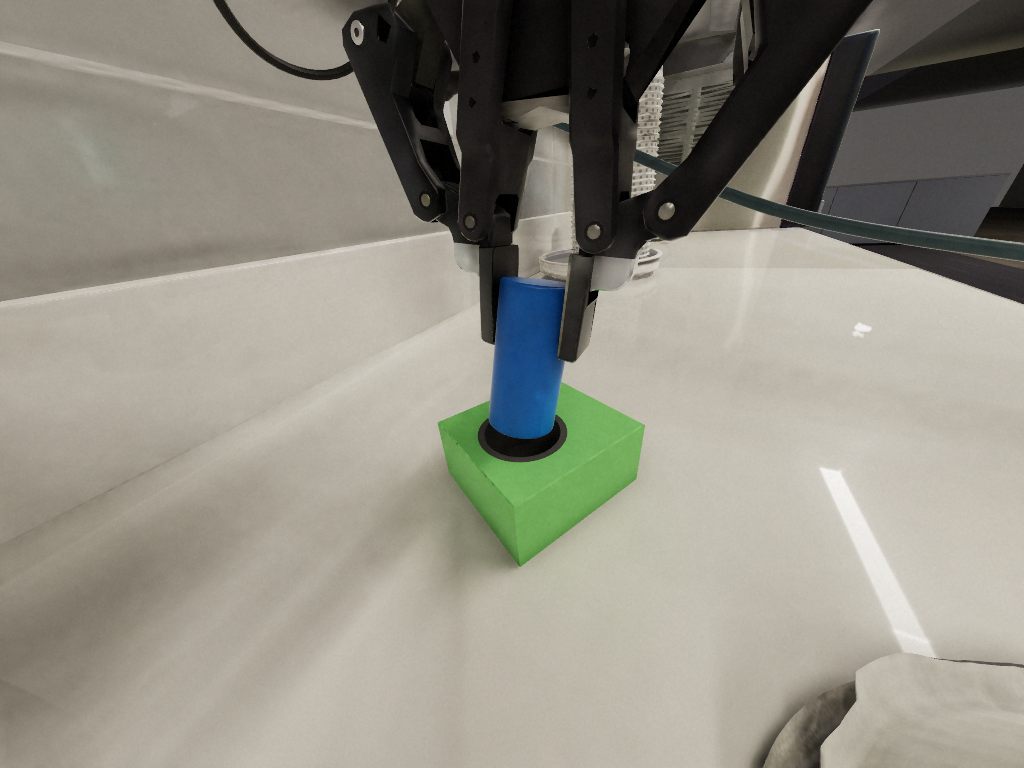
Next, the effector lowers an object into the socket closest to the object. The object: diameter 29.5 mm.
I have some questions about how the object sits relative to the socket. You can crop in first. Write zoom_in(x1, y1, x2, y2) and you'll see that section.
zoom_in(380, 260, 690, 570)
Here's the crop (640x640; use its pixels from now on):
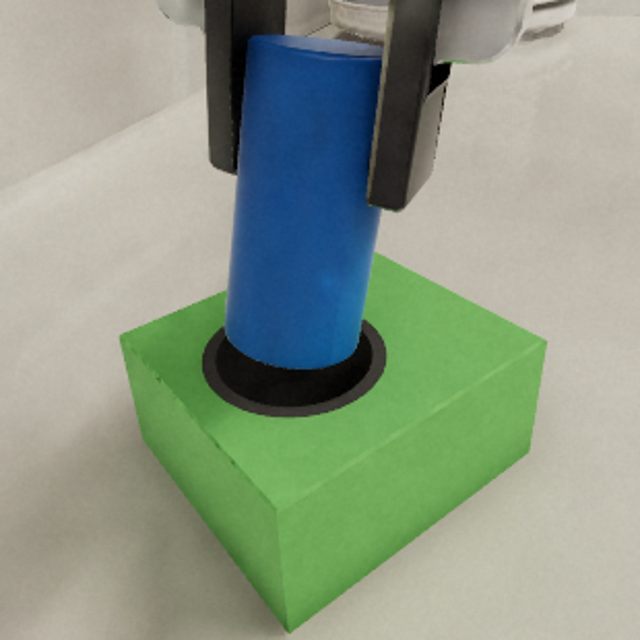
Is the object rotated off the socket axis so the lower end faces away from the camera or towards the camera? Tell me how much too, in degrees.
6° towards
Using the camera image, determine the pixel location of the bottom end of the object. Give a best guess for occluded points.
[290, 333]
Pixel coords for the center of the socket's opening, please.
[293, 352]
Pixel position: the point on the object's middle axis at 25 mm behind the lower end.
[304, 227]
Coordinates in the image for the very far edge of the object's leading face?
[287, 302]
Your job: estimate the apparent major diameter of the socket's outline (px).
157
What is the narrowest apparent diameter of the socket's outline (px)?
98
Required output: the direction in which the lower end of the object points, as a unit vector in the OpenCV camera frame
[-0.10, 0.91, 0.40]
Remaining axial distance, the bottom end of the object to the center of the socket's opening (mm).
5.2 mm
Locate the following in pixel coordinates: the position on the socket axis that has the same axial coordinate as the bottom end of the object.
[292, 333]
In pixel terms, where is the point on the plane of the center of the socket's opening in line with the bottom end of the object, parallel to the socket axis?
[292, 352]
